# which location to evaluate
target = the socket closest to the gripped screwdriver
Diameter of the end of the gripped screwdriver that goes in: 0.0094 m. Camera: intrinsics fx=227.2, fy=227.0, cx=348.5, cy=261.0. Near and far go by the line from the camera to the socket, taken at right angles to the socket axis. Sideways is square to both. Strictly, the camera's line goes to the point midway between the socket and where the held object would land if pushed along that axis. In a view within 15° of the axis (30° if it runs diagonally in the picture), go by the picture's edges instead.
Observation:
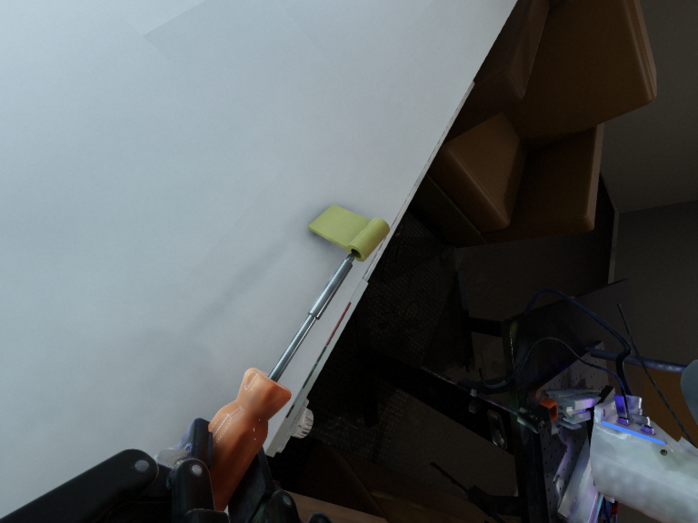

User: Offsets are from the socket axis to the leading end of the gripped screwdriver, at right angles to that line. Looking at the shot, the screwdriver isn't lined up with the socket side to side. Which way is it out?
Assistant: Left
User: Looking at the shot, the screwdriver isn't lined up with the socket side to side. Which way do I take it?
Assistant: Right
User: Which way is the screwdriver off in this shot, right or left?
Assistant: It's off to the left.
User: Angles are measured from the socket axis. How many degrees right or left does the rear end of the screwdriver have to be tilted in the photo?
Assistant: 8.5° left.
